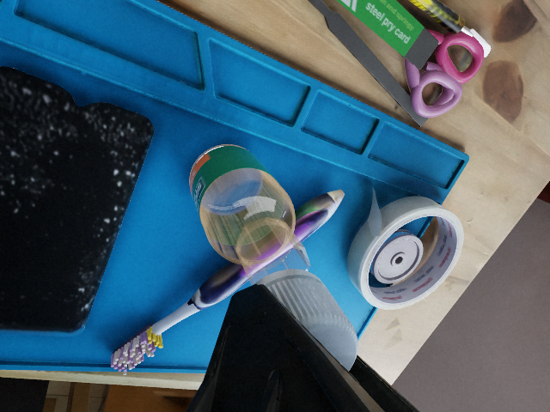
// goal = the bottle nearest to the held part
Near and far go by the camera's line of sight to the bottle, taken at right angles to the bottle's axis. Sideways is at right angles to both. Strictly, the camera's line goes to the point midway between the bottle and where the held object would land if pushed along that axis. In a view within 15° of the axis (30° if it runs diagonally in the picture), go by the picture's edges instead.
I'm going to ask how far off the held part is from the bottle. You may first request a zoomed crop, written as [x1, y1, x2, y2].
[190, 170, 380, 360]
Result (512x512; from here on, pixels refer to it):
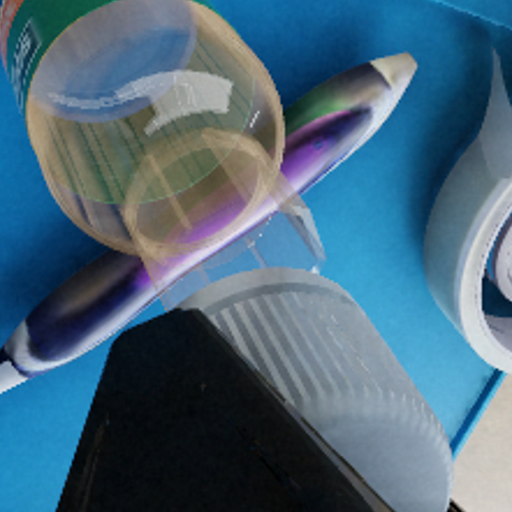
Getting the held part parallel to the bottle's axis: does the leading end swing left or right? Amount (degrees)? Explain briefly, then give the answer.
Leading end at [250, 376]
10 mm back along its center line: [279, 433]
If it were straight, that would be at [281, 435]
The difference has a component of 0.6 px left
At about 8.82 px/mm, that's 0.6 / 8.82 = 0.1 mm
Its rear end leans asin(0.1 / 10) = 1° that way, so its leading end points right
Answer: 1° left
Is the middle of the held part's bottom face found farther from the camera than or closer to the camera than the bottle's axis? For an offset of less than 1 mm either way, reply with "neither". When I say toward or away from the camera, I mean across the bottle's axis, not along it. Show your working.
Leading end at [250, 376], bottle at [243, 272]
Gap along the axis ≈ 22.4 mm
Pushed straight on, it lands at [194, 268]
Its miss has a component of 27.6 px closer to the camera
Scale that way ≈ 5.25 px/mm
Offset = 27.6 / 5.25 = 5.3 mm
Answer: closer
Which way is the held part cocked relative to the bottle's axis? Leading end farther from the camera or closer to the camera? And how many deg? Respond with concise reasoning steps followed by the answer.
If it were straight, the held part would be seen about 48° from end-on
It's seen about 45° from end-on
Its rear end leans 48 - 45 = 3° closer to the camera, so its leading end points farther from the camera
Answer: 3° farther
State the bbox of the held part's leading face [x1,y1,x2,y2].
[123, 266, 368, 476]
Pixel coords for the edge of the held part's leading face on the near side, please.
[199, 288]
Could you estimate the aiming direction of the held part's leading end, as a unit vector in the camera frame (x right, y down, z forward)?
[-0.31, -0.41, 0.86]
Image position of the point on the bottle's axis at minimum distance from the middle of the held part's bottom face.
[305, 377]
